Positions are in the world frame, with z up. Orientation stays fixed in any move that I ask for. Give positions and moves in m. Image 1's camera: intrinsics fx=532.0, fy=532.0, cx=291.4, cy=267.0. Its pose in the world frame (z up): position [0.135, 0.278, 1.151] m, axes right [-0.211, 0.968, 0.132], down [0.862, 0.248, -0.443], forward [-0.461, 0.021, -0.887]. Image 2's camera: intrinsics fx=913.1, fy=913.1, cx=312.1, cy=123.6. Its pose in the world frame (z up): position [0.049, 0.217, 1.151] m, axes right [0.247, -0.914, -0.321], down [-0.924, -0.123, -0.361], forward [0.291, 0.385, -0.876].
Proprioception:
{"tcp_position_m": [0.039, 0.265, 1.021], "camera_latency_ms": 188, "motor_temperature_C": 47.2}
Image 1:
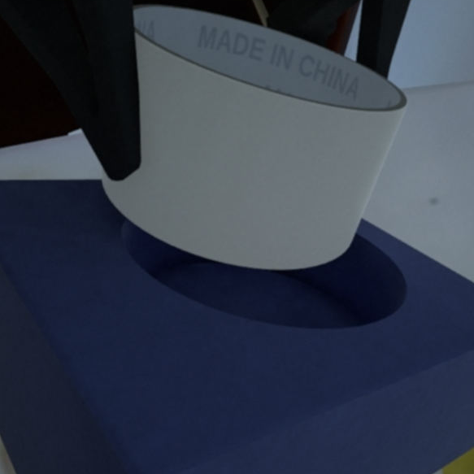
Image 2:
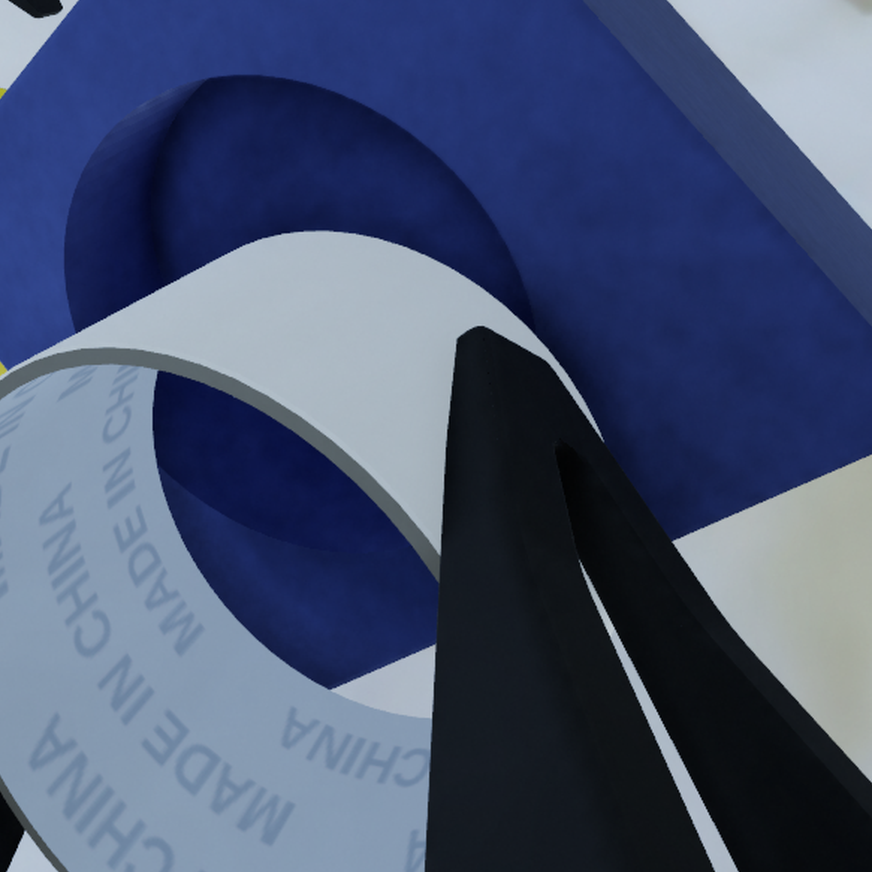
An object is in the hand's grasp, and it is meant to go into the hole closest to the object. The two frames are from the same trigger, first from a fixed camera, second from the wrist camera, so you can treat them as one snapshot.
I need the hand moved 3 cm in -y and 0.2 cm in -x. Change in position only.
[-0.002, -0.030, 0.000]
